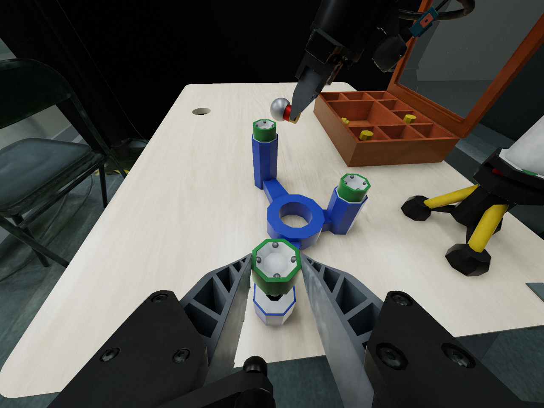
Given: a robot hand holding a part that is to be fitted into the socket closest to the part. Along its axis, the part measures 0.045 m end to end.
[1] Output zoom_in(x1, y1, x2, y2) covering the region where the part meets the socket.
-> zoom_in(230, 240, 330, 340)
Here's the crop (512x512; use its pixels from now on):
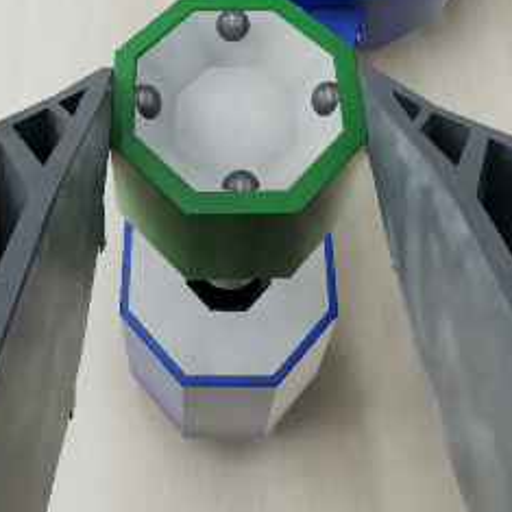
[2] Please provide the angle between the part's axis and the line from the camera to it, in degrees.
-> 24°
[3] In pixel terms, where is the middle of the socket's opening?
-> (228, 265)
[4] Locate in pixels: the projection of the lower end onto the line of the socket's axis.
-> (231, 223)
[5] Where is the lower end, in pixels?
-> (228, 256)
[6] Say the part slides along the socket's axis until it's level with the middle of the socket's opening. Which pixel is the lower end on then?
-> (225, 297)
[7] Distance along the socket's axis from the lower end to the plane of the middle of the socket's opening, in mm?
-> 19 mm
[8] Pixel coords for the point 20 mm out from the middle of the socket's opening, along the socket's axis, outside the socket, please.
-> (231, 222)
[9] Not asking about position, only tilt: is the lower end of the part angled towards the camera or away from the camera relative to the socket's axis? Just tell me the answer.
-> Towards
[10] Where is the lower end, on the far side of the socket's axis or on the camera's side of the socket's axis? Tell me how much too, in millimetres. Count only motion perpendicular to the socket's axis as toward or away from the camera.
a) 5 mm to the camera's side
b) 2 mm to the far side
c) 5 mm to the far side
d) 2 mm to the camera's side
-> a
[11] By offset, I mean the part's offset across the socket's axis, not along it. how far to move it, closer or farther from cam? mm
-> farther, 5 mm
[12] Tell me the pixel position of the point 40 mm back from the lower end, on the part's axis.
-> (236, 114)
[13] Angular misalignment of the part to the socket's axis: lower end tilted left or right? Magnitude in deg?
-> Right, 1°
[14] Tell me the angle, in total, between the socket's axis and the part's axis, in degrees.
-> 5°
